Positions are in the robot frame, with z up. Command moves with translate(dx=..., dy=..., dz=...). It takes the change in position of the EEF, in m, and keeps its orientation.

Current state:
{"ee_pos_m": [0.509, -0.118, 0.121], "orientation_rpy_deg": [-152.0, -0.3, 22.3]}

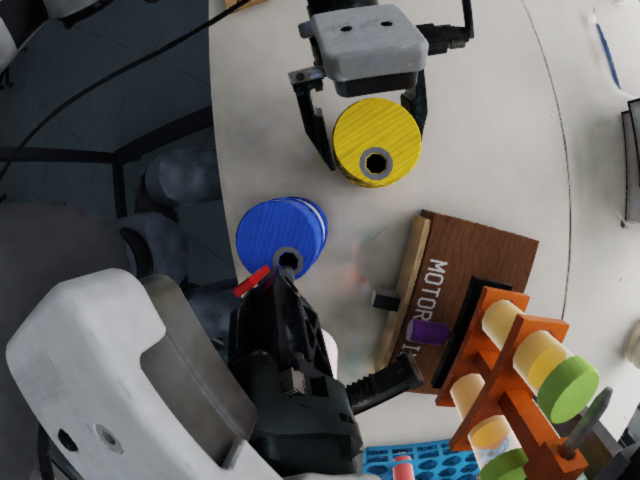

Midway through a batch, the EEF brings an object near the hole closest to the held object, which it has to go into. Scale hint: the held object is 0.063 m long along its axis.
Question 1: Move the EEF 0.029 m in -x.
translate(dx=-0.029, dy=0.000, dz=0.000)
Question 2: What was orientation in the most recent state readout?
[-152.0, -0.3, 22.3]
